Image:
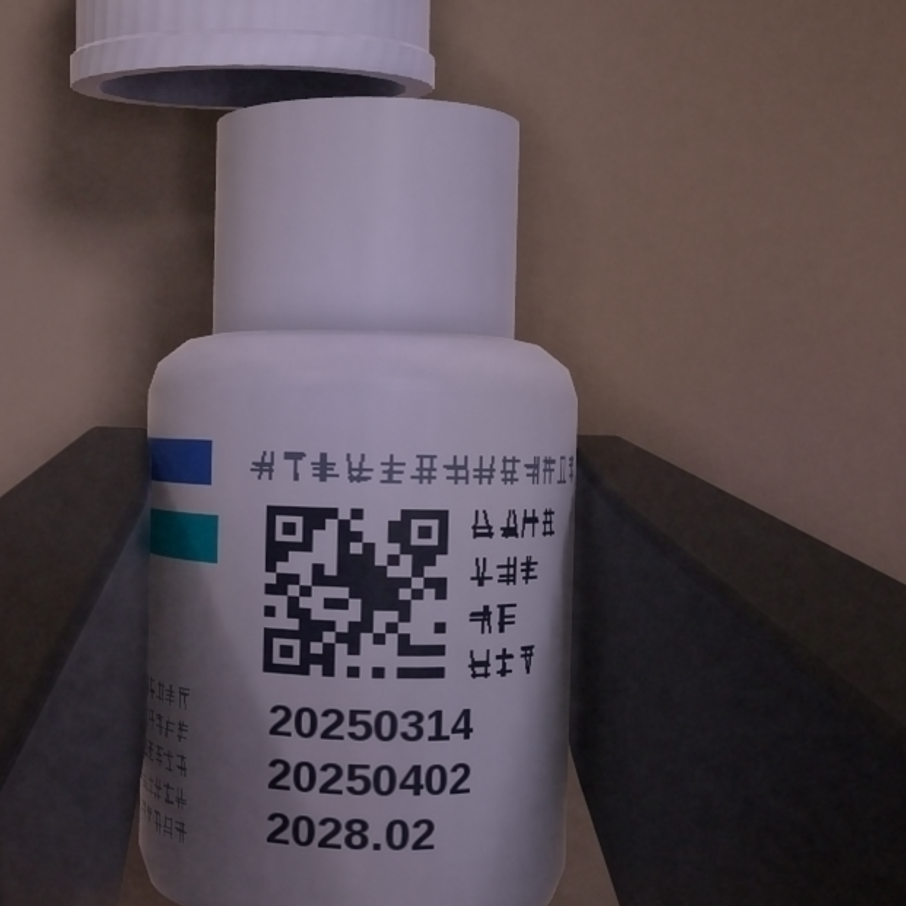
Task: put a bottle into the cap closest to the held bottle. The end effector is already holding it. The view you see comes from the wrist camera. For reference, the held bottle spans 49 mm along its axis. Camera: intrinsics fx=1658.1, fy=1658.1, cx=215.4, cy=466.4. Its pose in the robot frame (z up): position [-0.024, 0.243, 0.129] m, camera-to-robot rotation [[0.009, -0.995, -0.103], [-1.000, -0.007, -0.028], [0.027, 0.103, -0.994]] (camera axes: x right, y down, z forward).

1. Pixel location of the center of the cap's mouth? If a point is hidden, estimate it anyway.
[251, 89]
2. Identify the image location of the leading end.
[367, 126]
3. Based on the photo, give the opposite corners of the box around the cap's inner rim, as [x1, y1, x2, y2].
[96, 68, 407, 107]
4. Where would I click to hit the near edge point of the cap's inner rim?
[246, 68]
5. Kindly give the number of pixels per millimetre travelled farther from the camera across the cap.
1.9
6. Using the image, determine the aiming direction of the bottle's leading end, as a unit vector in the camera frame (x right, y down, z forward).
[0.02, -1.00, -0.03]
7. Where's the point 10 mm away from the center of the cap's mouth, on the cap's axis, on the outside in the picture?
[249, 237]
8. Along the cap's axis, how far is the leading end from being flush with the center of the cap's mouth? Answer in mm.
3.3 mm
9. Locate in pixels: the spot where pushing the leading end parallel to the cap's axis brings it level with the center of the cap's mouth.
[368, 73]
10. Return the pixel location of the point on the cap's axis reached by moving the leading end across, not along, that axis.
[251, 138]
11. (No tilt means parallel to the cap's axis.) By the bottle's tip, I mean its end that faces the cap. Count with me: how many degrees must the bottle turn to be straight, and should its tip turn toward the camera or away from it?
4 degrees, toward the camera.
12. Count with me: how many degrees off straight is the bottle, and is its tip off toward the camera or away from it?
4 degrees, away from the camera.
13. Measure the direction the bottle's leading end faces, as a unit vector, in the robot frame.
[1.00, -0.01, -0.08]
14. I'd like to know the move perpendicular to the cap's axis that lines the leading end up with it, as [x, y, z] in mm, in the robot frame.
[0.0, 6.9, -9.0]
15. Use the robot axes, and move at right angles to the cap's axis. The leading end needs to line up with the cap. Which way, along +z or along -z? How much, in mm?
9.0 mm -z
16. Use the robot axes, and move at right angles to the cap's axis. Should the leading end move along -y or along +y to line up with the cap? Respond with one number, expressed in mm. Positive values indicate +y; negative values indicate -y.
6.9
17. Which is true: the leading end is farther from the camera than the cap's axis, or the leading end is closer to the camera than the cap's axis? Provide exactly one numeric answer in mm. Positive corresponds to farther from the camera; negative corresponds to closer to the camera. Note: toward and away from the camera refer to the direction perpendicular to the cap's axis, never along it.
-8.5
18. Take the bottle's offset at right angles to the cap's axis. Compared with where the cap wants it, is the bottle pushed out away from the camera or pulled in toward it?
Pulled in
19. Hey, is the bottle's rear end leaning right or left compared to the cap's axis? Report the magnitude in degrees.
0 degrees
